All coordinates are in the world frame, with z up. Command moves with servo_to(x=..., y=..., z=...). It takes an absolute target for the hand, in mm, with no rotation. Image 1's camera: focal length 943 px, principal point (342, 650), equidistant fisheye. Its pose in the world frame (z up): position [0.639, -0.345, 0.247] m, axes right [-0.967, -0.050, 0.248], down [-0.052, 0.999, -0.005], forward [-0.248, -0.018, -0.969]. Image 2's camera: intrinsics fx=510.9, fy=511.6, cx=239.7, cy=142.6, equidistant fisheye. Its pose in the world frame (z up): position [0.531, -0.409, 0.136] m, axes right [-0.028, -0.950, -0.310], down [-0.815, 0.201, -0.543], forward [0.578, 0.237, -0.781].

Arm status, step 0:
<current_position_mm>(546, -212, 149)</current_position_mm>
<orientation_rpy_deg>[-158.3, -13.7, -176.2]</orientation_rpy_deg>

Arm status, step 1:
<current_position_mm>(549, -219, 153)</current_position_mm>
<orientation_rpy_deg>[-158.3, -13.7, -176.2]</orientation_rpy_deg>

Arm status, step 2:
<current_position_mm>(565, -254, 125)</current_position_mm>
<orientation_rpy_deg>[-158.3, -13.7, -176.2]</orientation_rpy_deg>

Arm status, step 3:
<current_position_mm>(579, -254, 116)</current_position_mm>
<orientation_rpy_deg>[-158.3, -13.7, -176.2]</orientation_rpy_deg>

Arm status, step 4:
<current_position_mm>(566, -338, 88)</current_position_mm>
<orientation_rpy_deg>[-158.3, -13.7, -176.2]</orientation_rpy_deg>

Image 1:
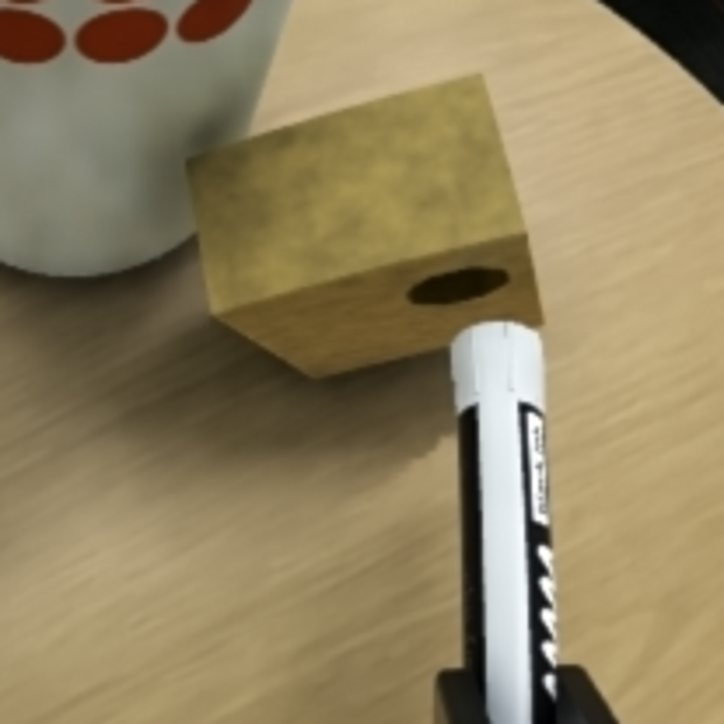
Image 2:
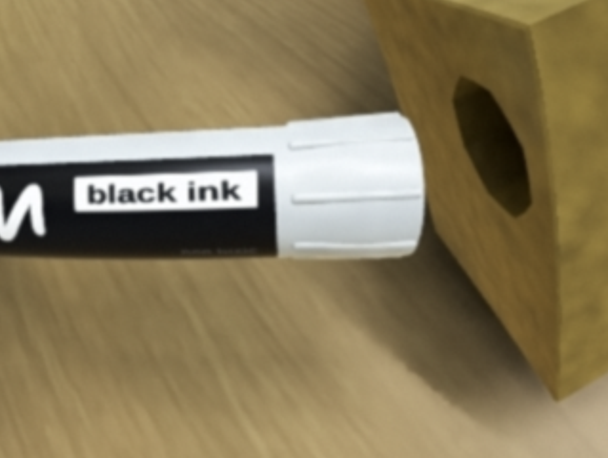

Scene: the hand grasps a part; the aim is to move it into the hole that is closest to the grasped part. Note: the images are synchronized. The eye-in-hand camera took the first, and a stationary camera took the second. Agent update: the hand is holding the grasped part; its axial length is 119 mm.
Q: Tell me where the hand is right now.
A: (566, -338, 88)

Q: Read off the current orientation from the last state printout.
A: [-158.3, -13.7, -176.2]

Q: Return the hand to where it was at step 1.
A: servo_to(x=549, y=-219, z=153)

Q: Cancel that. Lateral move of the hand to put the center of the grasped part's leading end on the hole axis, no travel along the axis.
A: servo_to(x=569, y=-337, z=82)
